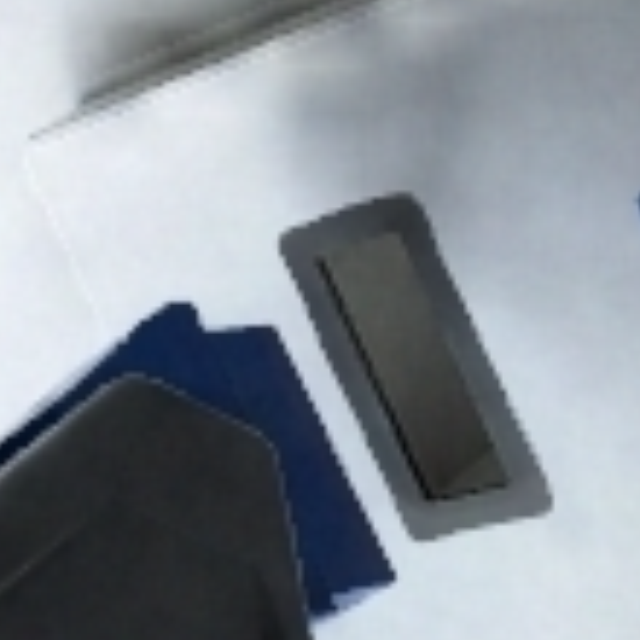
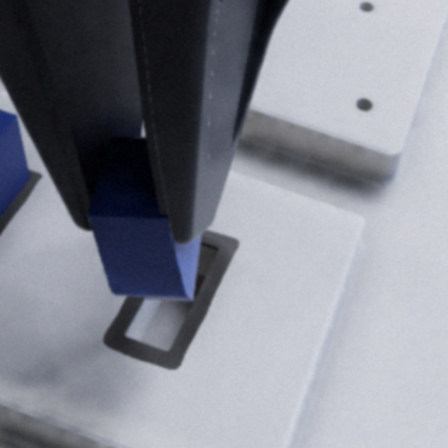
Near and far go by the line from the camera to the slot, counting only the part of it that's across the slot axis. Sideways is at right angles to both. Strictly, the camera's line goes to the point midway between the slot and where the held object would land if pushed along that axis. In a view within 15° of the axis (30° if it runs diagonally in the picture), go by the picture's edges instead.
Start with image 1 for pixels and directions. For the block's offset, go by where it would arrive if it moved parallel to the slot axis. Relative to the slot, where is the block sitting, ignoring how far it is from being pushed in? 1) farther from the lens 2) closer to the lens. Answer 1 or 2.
1

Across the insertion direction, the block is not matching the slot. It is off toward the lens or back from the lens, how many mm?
Back from the lens, 1 mm.

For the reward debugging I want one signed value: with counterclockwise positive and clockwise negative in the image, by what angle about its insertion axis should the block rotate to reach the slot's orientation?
-16°

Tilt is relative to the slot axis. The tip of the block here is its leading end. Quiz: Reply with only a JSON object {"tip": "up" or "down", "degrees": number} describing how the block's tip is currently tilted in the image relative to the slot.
{"tip": "down", "degrees": 17}
